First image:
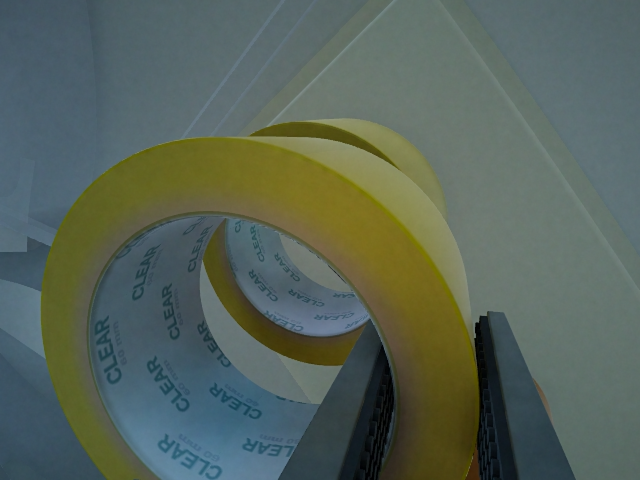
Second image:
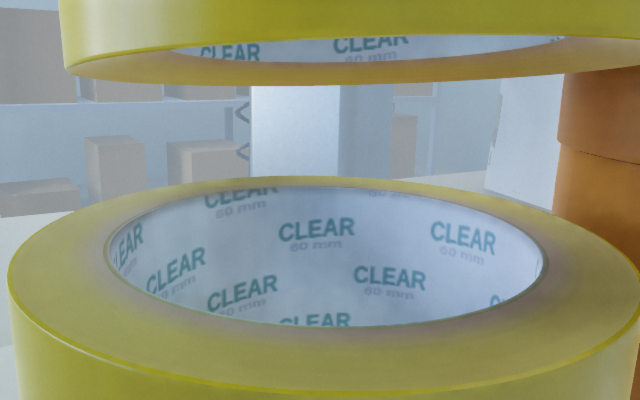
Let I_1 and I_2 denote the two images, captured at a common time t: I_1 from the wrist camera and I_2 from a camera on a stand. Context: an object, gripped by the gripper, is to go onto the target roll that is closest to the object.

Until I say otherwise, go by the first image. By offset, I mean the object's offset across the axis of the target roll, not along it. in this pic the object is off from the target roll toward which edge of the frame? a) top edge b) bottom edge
b
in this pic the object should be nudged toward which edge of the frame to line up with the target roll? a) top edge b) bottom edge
a
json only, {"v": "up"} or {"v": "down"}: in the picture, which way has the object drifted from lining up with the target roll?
{"v": "down"}
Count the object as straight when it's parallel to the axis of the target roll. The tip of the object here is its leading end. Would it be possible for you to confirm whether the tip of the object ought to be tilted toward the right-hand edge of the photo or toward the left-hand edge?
It ought to be tilted toward the right-hand edge.
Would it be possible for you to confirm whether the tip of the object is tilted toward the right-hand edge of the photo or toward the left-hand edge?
It is tilted toward the left-hand edge.
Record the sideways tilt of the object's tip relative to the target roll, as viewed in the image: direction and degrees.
Left, 5°
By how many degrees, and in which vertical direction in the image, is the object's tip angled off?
4° down
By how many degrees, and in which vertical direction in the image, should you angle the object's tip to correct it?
4° up
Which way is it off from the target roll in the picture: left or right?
Right
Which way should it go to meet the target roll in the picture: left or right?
Left
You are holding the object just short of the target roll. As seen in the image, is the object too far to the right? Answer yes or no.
Yes
